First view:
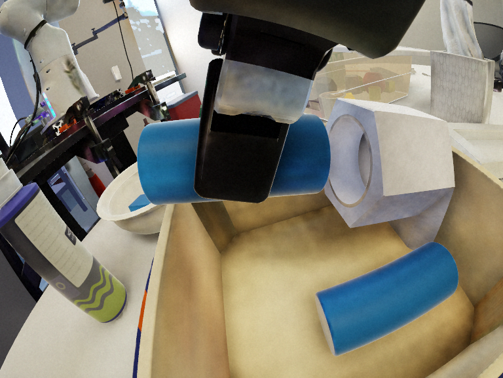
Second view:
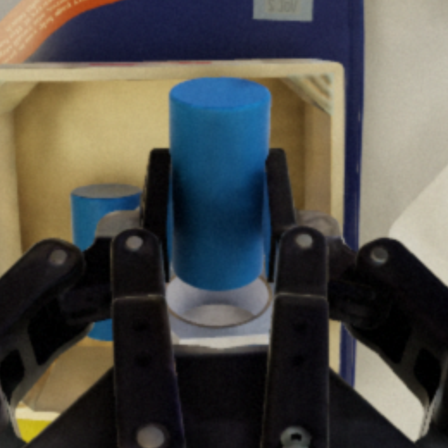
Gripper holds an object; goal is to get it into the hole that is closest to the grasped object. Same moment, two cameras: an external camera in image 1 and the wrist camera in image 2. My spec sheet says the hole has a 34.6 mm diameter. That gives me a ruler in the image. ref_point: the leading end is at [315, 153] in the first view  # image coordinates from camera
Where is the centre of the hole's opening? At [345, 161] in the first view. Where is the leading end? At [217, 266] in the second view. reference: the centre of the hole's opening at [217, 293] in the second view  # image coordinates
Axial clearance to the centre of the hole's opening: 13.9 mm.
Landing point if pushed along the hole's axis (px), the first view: [346, 153]
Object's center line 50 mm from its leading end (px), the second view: [219, 123]
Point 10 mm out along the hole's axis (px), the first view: [323, 161]
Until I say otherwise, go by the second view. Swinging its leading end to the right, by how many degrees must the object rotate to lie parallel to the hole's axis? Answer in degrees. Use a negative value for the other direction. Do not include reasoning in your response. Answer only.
+1
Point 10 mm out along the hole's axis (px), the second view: [217, 270]
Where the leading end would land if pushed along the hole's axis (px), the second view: [217, 300]
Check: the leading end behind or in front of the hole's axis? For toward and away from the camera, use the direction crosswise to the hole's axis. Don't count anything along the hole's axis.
In front
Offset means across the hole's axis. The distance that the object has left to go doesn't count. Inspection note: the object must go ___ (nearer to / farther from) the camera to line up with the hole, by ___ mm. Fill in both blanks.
Farther from, 3.5 mm
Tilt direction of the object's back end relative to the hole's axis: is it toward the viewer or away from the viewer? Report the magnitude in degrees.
0°
